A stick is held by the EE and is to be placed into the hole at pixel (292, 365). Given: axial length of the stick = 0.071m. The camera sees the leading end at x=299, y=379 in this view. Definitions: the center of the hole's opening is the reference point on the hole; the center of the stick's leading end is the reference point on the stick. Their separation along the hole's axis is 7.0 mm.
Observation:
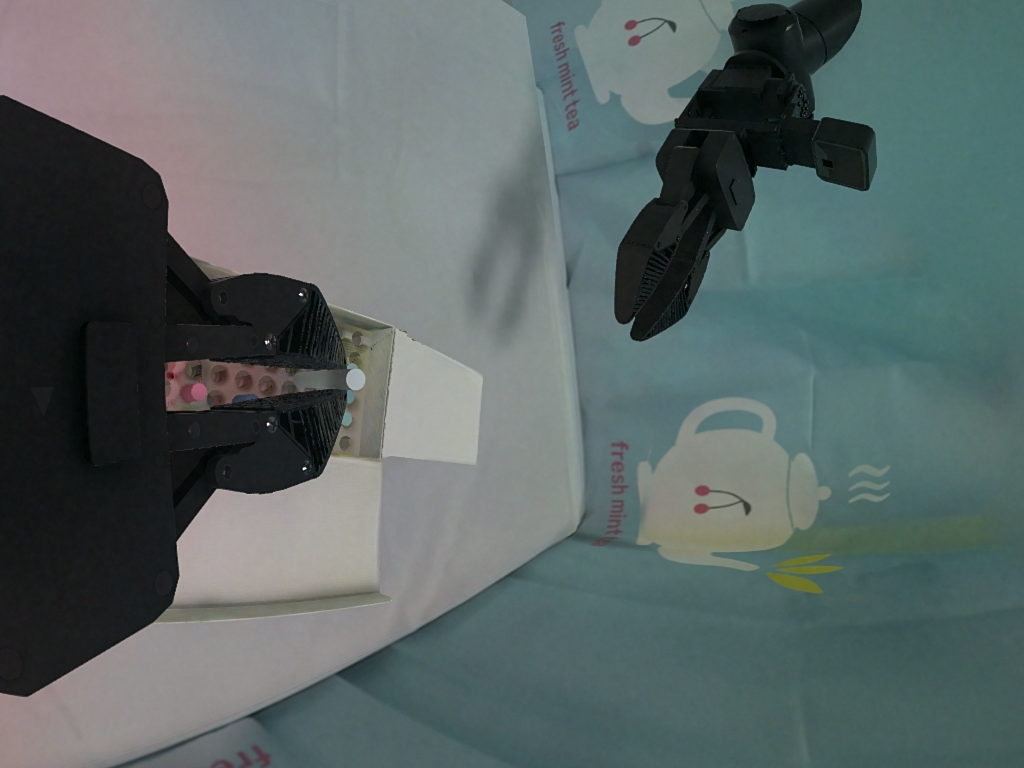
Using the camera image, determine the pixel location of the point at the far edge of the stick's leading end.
x=306, y=378
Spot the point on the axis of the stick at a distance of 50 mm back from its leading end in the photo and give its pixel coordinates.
x=335, y=379
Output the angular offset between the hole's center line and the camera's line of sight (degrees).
28°
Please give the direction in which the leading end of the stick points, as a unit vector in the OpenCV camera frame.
[-0.70, -0.01, 0.72]
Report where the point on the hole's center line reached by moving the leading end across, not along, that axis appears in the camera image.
x=298, y=364
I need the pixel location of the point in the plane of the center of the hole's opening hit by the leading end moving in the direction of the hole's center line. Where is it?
x=293, y=380
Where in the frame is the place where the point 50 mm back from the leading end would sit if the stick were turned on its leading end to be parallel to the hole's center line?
x=352, y=372
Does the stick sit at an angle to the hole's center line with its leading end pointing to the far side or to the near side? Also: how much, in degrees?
far side, 10°
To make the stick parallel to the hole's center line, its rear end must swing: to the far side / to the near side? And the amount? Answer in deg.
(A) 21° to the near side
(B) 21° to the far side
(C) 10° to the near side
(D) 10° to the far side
D
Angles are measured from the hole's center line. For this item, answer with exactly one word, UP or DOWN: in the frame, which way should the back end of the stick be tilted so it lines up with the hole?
UP
